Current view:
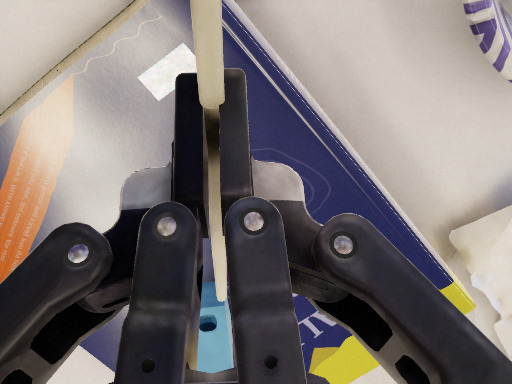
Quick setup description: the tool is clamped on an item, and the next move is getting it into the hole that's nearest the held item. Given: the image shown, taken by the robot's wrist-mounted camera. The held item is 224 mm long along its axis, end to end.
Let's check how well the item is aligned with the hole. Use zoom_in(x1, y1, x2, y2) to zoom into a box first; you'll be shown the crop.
zoom_in(160, 260, 260, 360)
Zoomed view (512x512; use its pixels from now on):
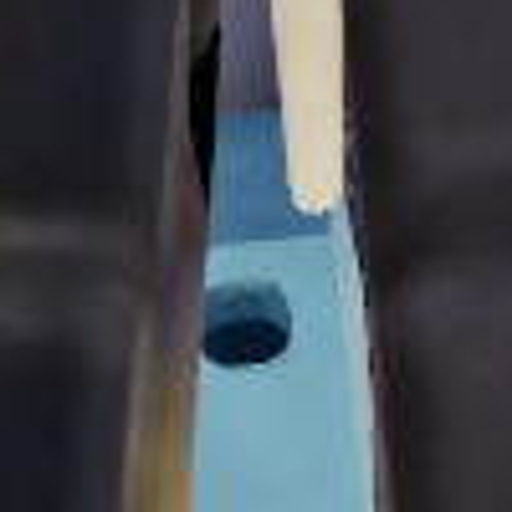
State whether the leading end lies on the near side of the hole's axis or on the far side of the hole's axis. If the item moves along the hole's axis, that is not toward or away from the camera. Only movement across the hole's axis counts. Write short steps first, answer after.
Leading end at (316, 196), hole at (243, 322)
Gap along the axis ≈ 16.7 mm
Pushed straight in, it lands at (315, 253)
Its miss has a component of 65.7 px to the far side
Scale that way ≈ 10.84 px/mm
Offset = 65.7 / 10.84 = 6.1 mm
So: far side
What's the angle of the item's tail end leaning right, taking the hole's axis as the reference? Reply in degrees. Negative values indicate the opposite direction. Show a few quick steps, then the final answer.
Leading end at (316, 196)
30 mm back along its center line: (309, 67)
If it were straight, that would be at (318, 76)
The difference has a component of 8.7 px left
At about 12.88 px/mm, that's 8.7 / 12.88 = 0.7 mm
Its tail end leans asin(0.7 / 30) = 1° that way, so its leading end points right
So: -1
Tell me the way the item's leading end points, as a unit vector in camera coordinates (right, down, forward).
[-0.03, 0.49, 0.87]
